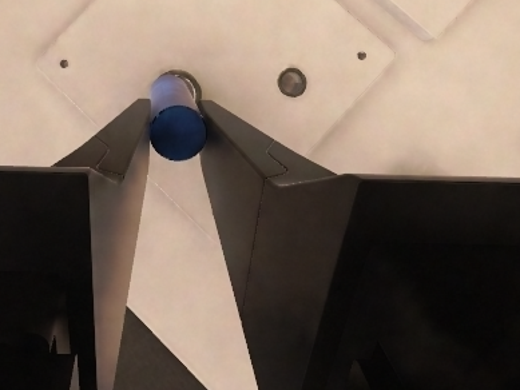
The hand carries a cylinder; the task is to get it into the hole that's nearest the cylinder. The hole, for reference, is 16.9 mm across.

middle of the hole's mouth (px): (175, 95)
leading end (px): (168, 93)
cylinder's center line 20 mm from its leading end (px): (171, 106)
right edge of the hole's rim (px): (195, 95)
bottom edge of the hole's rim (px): (175, 115)
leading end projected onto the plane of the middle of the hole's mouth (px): (168, 93)
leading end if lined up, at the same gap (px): (176, 95)
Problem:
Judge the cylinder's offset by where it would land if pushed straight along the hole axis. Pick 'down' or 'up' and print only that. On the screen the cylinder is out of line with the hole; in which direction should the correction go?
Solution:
down
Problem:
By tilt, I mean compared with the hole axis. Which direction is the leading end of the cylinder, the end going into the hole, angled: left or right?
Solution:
left
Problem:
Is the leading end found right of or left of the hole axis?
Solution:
left
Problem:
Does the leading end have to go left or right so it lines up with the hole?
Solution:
right
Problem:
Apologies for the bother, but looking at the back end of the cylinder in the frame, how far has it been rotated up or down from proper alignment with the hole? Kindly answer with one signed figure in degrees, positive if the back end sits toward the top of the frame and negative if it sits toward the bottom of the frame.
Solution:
-11.9°
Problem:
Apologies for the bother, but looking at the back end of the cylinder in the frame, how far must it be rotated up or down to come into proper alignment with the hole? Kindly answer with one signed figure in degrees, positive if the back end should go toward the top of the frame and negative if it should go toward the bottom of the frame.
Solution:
+11.9°
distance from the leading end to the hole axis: 3 mm
